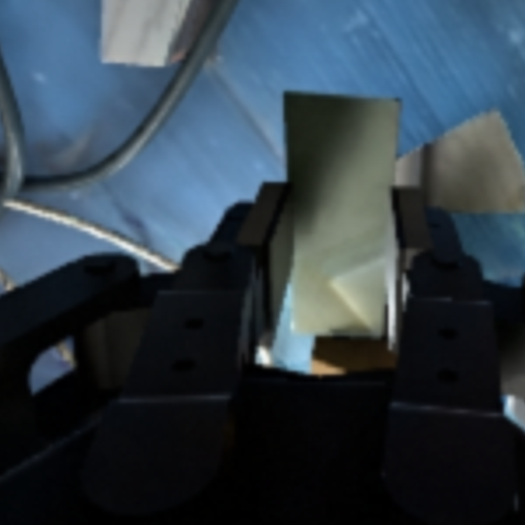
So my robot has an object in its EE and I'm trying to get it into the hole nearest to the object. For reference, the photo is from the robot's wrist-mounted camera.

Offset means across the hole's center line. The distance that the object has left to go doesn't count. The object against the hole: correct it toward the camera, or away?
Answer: away

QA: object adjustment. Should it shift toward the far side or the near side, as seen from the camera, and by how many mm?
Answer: Far side, 3.1 mm

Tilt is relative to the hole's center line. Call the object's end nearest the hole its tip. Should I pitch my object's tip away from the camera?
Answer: No.

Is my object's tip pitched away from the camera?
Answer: Yes.

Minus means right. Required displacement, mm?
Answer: -11.3 mm

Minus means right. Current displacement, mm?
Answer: 11.3 mm

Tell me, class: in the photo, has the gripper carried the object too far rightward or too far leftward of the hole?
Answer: It has carried it too far leftward.
